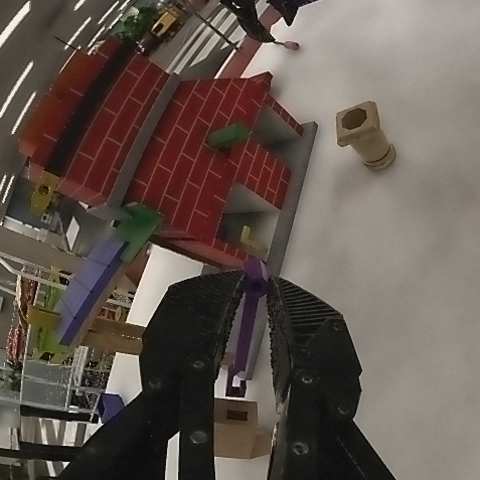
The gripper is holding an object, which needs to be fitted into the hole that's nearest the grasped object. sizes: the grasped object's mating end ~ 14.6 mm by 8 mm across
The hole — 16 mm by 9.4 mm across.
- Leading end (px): (234, 393)
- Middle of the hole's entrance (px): (237, 415)
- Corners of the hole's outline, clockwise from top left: (227, 409), (247, 411), (247, 421), (226, 419)
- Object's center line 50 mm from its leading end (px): (242, 346)
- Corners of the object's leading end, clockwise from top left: (225, 388), (243, 390), (244, 397), (225, 396)
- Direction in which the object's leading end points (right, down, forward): [-0.19, 0.89, 0.41]
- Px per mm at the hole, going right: 1.3
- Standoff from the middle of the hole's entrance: 14.0 mm
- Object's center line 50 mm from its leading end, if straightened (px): (242, 345)
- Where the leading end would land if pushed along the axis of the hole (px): (233, 404)
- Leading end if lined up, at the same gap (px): (239, 404)
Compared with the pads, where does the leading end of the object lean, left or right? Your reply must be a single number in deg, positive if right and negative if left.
1
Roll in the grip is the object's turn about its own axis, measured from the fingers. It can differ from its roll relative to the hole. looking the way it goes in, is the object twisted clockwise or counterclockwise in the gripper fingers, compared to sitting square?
counterclockwise
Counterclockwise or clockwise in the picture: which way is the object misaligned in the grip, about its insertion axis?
counterclockwise
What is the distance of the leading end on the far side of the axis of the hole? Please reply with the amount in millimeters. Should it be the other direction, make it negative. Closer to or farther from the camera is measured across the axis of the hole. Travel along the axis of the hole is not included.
10.6
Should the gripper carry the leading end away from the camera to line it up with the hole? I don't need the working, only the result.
No
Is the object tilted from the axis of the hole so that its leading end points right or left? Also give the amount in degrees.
Left, 1°
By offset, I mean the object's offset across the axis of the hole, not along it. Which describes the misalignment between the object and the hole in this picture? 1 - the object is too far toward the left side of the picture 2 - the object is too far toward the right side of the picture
1
